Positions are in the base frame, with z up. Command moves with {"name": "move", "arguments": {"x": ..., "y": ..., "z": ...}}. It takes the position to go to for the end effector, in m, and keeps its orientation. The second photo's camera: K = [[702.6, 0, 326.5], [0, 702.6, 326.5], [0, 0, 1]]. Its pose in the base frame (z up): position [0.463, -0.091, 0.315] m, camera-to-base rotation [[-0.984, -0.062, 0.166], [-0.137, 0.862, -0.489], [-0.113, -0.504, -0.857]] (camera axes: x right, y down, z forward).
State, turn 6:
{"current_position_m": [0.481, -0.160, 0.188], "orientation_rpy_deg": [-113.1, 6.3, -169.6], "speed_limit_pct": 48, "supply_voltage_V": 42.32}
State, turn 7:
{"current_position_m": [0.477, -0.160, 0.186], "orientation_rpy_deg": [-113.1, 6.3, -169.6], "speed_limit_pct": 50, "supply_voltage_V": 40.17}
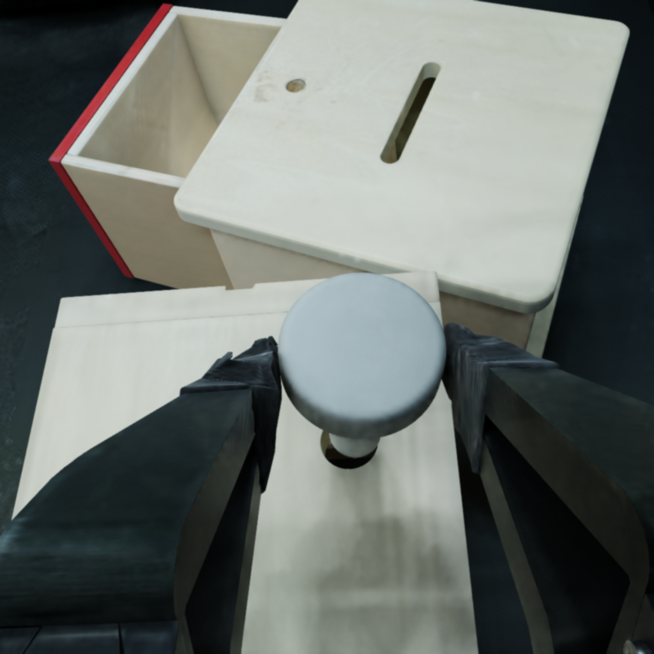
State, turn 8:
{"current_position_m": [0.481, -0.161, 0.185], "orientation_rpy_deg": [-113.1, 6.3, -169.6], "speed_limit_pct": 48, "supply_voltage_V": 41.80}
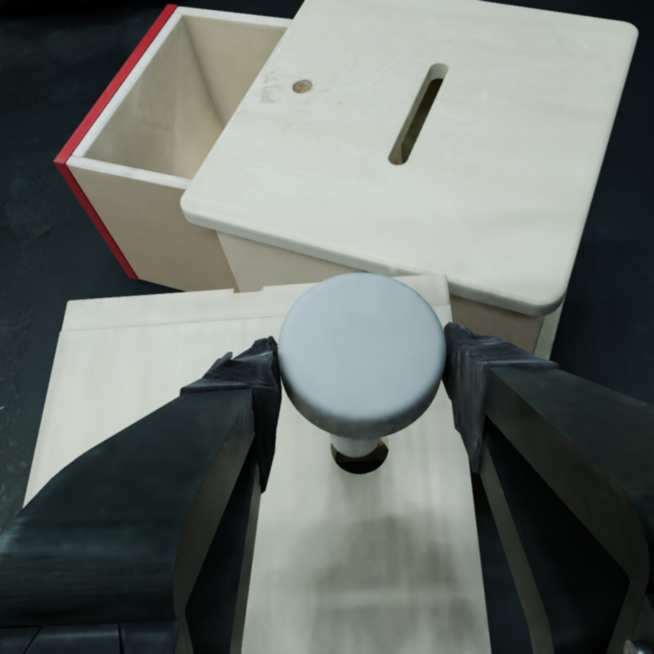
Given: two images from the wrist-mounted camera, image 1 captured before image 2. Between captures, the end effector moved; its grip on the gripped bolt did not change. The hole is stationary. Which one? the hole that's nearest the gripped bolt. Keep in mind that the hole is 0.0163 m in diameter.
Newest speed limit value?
48%
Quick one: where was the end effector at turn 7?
[0.477, -0.160, 0.186]
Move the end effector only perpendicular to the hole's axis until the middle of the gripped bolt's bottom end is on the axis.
{"name": "move", "arguments": {"x": 0.480, "y": -0.161, "z": 0.185}}
